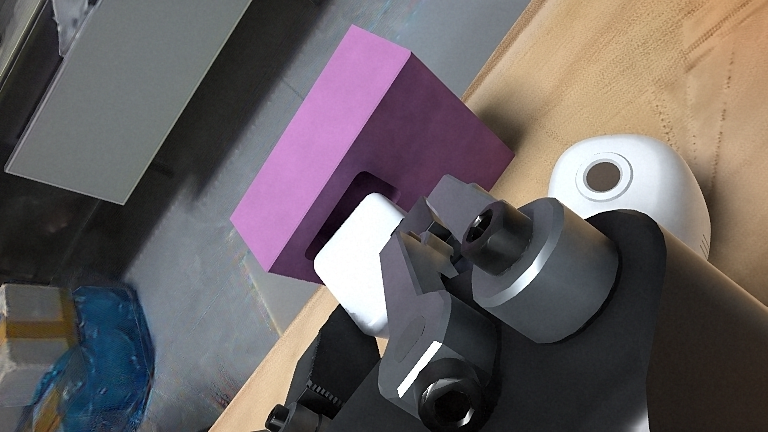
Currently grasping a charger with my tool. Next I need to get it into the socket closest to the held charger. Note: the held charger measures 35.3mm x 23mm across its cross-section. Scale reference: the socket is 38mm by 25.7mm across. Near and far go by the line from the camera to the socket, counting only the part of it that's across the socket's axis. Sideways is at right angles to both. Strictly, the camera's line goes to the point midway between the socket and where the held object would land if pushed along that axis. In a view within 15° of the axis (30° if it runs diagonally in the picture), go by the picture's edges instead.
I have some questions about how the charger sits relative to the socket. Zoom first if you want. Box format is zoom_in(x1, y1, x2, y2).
zoom_in(240, 140, 450, 350)
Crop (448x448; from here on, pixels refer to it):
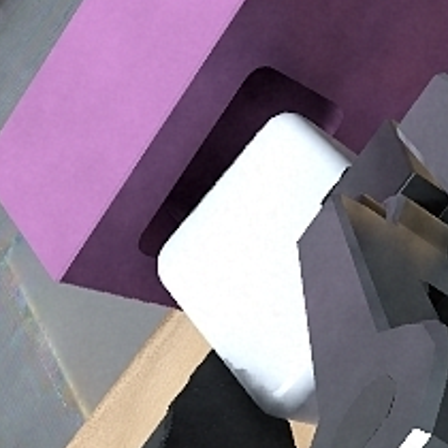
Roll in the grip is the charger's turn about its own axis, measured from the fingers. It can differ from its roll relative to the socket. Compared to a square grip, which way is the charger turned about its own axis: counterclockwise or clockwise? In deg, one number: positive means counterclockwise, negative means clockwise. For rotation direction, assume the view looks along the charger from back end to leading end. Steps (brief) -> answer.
Across its leading end, its midline runs from (188, 270) to (307, 128)
Square in the fingers, that would run from (195, 272) to (301, 124)
So it's rolled about 7° clockwise
=> -7
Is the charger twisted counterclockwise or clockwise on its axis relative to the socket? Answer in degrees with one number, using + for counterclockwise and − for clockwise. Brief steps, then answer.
Across its leading end, its midline runs from (188, 270) to (307, 128)
Matched to the socket, that would run from (194, 271) to (302, 125)
So it's rolled about 6° clockwise
=> -6
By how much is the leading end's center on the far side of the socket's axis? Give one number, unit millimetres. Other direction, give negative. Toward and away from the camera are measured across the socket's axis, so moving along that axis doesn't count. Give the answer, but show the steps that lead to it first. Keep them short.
Leading end at (247, 199), socket at (244, 178)
Gap along the axis ≈ 3.5 mm
Pushed straight in, it lands at (236, 188)
Its miss has a component of 2.1 px away from the camera
Scale that way ≈ 3.91 px/mm
Offset = 2.1 / 3.91 = 0.5 mm
=> 0.5
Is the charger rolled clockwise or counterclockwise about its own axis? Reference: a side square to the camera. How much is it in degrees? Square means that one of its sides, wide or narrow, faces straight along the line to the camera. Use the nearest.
Counterclockwise, 12 deg
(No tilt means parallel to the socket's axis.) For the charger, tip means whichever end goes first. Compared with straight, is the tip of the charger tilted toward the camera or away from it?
The tip is tilted 4° toward the camera.
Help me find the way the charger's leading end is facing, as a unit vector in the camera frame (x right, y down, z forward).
[-0.58, -0.56, 0.60]
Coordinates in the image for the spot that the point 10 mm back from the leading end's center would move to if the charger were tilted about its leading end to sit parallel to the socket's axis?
(279, 232)
